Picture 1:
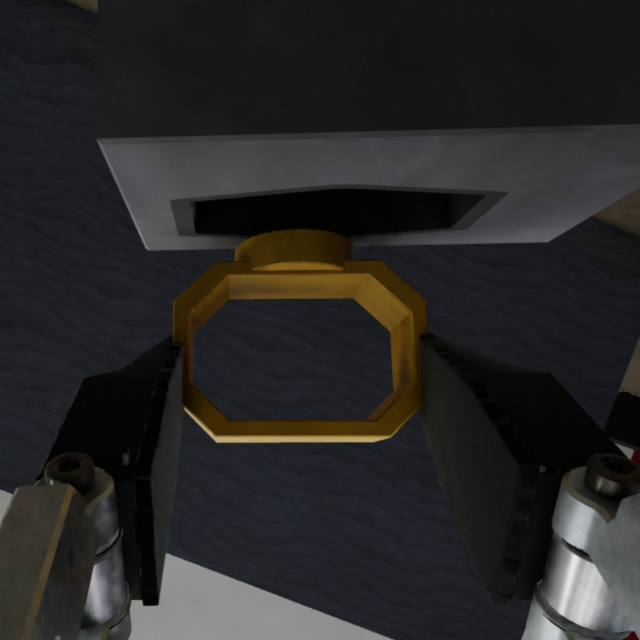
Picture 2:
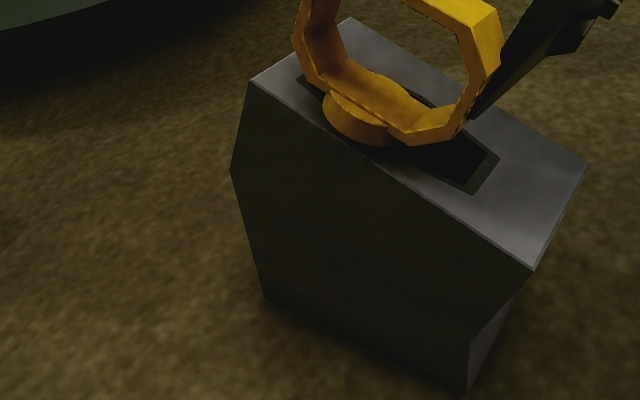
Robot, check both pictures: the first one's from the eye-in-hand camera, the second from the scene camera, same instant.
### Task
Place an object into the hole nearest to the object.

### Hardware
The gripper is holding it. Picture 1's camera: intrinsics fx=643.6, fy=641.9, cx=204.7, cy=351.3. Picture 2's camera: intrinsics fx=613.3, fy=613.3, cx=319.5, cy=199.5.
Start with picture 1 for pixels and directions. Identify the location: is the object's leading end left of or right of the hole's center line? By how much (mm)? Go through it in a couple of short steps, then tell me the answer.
Leading end at (293, 250), hole at (329, 216)
Gap along the axis ≈ 3.2 mm
Pushed straight in, it lands at (292, 235)
Its miss has a component of 36.9 px left
Scale that way ≈ 5.12 px/mm
Offset = 36.9 / 5.12 = 7.2 mm
So: 7.2 mm left

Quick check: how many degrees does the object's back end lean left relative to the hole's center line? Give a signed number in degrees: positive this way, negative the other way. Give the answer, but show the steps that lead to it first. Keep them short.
Leading end at (293, 250)
30 mm back along its center line: (297, 394)
If it were straight, that would be at (297, 395)
The difference has a component of 0.0 px left
At about 5.08 px/mm, that's 0.0 / 5.08 = 0.0 mm
Its back end leans asin(0.0 / 30) = 0° that way
So: 0

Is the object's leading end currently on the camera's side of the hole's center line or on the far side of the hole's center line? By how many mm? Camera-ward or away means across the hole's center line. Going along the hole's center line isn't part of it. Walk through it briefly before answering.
Picture 1: leading end at (293, 250), hole at (329, 216)
Picture 2: leading end at (365, 117), hole at (398, 119)
Let g be the gap along the axis, d the offset away from picture 1's camera, and s the offset to the right in picture 1
s ≈ -7.2 mm
In picture 1 it looks 6.4 mm out along the axis: 0.95 g + 0.32 d + 0.01 s = 6.4
In picture 2 it looks -3.2 mm out along the axis: 0.81 g - 0.59 d - 0.06 s = -3.2
Solving: g = 3.2 mm, d = 10.6 mm
So: 10.6 mm to the far side

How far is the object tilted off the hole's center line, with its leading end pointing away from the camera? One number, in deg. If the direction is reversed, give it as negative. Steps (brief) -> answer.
If it were straight, the object would be seen about 74° from end-on
It's seen about 70° from end-on
Its back end leans 74 - 70 = 4° towards the camera, so its leading end points away from the camera
So: 4
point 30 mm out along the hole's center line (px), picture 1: (334, 373)
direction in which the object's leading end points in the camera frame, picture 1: [0.00, -0.98, 0.20]
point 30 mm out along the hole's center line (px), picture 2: (440, 28)
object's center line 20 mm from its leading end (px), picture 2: (392, 54)
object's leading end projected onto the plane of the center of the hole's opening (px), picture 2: (361, 126)
